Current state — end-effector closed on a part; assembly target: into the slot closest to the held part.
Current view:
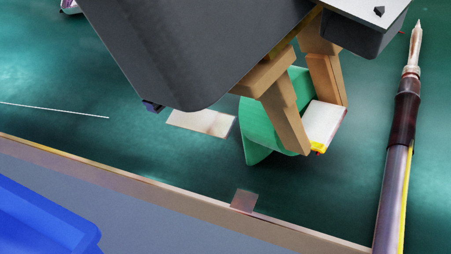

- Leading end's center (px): (301, 120)
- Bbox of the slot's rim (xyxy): [286, 93, 320, 135]
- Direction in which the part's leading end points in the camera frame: [-0.70, -0.26, 0.67]
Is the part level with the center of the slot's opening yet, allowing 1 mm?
Yes
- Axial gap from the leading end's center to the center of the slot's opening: 0 mm
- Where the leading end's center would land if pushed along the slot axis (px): (300, 120)
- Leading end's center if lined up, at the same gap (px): (304, 114)
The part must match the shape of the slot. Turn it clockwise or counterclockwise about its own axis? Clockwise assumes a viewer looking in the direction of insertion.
Clockwise
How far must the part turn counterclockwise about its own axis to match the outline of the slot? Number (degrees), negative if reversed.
-16.5
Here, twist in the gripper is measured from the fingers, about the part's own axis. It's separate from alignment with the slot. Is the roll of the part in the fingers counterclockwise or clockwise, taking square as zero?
Counterclockwise
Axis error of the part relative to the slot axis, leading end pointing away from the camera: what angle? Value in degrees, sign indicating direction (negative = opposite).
-0.8
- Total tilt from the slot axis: 1.1°
